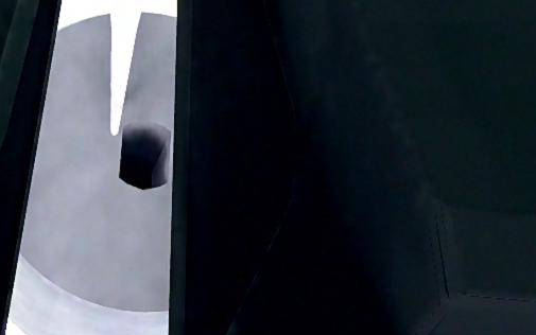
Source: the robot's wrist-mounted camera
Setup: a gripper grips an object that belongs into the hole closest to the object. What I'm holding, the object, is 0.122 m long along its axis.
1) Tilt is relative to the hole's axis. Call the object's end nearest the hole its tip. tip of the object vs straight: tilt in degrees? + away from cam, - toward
-11°
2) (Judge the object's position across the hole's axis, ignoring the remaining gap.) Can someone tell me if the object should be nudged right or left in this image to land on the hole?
It should be nudged right.
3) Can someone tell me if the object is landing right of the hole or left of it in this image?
It's landing left of it.
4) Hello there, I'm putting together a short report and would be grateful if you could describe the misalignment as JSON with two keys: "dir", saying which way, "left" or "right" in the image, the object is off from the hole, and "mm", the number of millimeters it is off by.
{"dir": "left", "mm": 6}
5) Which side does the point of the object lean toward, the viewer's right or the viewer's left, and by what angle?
The viewer's right, 8°
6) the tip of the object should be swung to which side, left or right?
left
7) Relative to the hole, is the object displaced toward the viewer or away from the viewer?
Away from the viewer
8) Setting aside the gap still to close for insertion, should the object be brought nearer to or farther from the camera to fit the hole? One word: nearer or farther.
nearer
